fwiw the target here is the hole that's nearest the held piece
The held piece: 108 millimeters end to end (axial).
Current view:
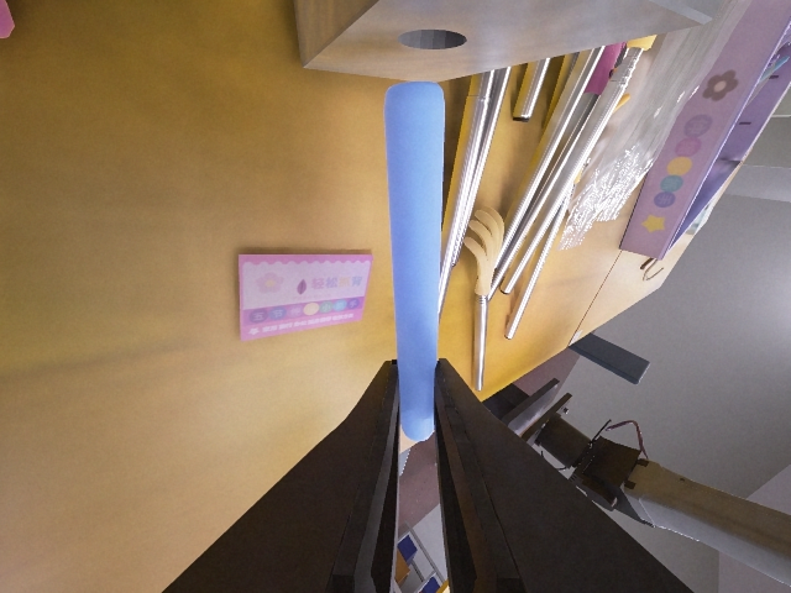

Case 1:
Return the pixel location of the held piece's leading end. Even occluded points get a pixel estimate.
(413, 87)
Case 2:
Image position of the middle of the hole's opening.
(431, 40)
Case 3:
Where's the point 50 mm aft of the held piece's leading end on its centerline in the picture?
(416, 302)
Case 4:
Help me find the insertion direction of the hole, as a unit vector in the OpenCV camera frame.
[0.03, -0.85, -0.53]
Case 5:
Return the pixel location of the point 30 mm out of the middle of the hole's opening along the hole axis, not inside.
(419, 199)
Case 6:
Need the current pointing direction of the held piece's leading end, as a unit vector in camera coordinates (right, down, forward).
[-0.05, -0.89, -0.46]
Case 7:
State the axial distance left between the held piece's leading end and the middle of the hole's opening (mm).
8 mm
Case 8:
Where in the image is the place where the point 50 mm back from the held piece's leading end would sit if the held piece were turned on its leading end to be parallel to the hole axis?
(402, 295)
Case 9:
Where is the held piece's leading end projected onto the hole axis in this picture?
(428, 90)
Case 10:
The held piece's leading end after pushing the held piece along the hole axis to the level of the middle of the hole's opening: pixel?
(416, 35)
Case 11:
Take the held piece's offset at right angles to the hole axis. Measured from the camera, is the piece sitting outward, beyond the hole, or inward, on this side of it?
Inward
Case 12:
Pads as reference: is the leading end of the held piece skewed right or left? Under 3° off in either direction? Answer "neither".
neither
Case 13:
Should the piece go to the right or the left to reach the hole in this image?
The right
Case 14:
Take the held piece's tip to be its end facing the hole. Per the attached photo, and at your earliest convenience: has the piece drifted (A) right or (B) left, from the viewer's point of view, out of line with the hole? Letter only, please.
B
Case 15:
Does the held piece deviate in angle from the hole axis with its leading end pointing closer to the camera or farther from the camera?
farther
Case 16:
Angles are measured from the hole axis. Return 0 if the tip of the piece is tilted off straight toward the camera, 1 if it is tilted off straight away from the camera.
1
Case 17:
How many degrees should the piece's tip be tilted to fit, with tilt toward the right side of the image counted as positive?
4.7°
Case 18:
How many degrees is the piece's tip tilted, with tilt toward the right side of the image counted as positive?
-4.7°
